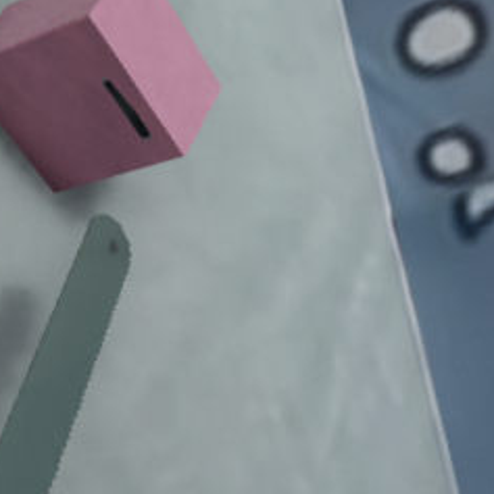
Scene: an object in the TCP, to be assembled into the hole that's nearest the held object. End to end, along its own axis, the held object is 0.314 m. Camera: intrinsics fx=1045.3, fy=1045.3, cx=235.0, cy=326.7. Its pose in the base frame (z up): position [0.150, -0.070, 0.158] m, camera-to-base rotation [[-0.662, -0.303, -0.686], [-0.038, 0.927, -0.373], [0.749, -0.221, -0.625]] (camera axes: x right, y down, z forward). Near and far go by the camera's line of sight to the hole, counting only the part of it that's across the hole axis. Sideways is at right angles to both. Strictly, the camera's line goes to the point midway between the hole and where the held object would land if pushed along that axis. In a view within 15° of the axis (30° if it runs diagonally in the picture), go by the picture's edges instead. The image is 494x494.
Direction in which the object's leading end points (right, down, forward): [0.17, -0.70, 0.69]
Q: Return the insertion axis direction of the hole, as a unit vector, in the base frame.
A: [-0.40, -0.92, 0.00]
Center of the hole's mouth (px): [127, 109]
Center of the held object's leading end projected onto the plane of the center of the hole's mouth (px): [157, 154]
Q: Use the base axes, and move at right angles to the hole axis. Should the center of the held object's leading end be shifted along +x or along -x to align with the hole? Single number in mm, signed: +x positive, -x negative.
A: 9.9
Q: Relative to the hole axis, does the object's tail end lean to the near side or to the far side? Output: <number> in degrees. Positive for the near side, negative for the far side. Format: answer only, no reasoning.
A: 7
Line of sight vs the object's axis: 43°
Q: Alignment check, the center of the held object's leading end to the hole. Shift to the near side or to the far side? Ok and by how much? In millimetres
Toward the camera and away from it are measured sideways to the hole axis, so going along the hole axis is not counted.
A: Near side, 6.2 mm
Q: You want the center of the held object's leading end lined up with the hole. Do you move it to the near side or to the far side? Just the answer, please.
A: Near side
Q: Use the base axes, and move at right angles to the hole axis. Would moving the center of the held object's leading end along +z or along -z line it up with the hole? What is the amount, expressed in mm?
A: +z, 1.8 mm
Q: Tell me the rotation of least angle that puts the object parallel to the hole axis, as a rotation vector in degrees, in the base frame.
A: [-8, 3, -2]
